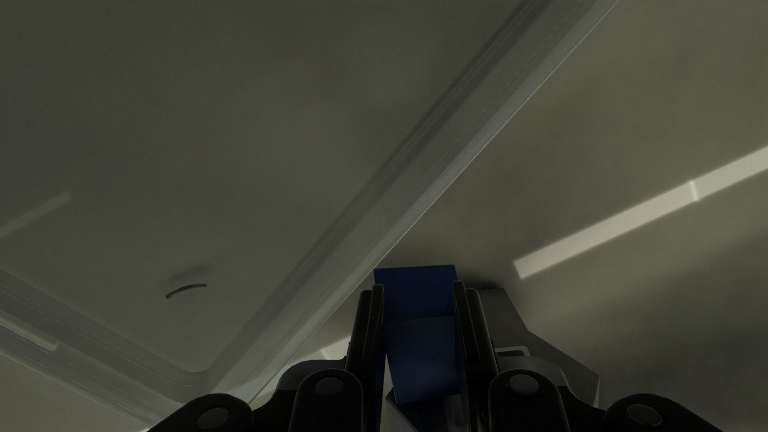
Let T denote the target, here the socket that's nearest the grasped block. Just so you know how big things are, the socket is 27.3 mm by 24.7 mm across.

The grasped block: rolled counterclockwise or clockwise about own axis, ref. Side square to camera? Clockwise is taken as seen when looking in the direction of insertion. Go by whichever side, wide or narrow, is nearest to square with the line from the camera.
Counterclockwise

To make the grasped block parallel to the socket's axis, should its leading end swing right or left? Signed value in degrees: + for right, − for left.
1

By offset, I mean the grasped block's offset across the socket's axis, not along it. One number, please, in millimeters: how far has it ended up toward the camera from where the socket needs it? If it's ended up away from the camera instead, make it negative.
-3.8 mm

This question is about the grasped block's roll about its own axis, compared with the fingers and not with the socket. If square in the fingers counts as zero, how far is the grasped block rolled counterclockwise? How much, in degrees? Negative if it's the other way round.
9

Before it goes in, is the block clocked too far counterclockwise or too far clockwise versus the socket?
counterclockwise
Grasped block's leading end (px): (426, 371)
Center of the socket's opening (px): (491, 385)
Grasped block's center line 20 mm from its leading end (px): (420, 314)
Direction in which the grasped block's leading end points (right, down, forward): [0.10, 0.92, 0.38]
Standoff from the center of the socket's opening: 2.5 mm
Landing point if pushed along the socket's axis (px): (426, 378)
